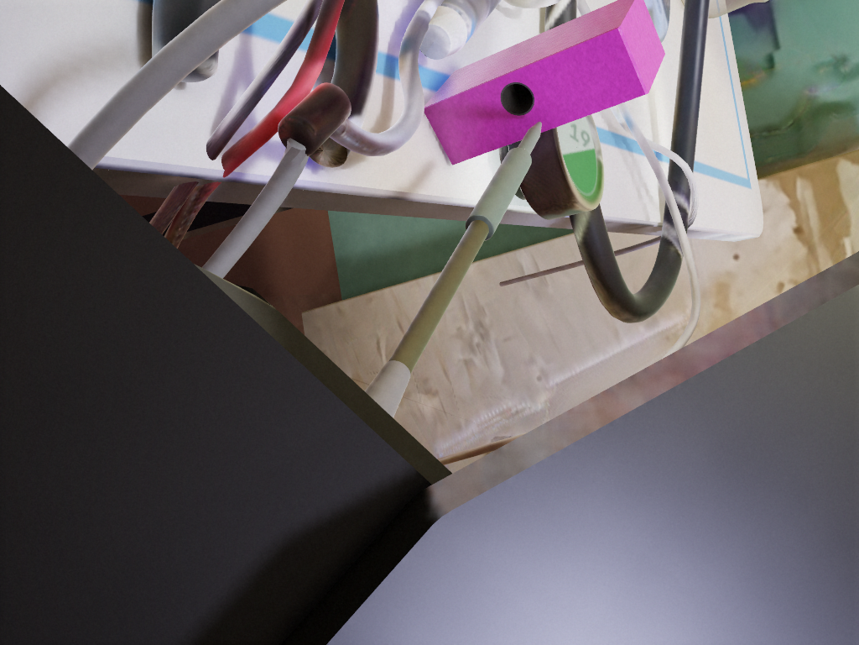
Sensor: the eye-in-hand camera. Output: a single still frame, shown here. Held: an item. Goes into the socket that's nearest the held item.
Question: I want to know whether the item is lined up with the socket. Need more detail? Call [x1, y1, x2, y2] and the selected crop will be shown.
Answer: [490, 40, 620, 170]
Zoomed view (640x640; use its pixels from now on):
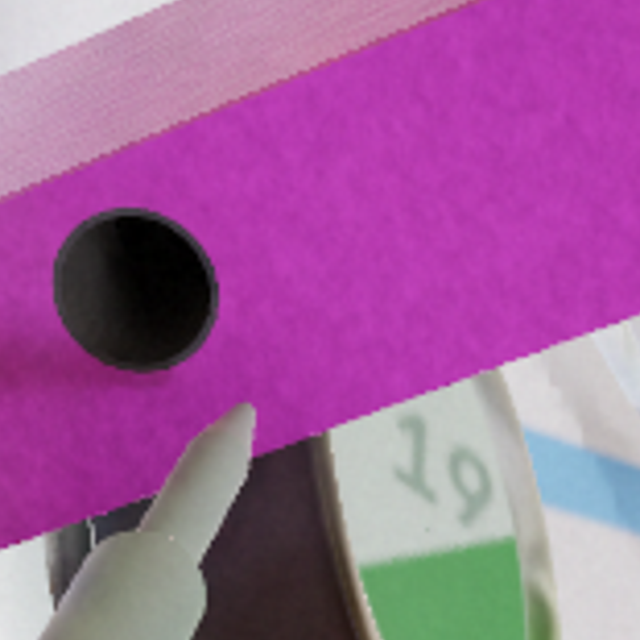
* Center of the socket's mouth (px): (135, 290)
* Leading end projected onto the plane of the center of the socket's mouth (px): (270, 370)
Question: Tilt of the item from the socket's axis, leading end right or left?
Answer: Left
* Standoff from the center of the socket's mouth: 6 mm
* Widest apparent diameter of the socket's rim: 156 px
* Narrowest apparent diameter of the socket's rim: 141 px
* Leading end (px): (244, 411)
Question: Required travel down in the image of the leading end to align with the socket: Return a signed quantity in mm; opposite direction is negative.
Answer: -4
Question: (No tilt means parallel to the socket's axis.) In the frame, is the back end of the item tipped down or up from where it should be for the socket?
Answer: up
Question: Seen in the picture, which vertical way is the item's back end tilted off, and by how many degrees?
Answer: Up, 3°
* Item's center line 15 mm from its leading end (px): (190, 506)
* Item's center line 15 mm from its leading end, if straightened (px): (180, 518)
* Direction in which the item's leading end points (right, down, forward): [0.31, -0.54, 0.78]
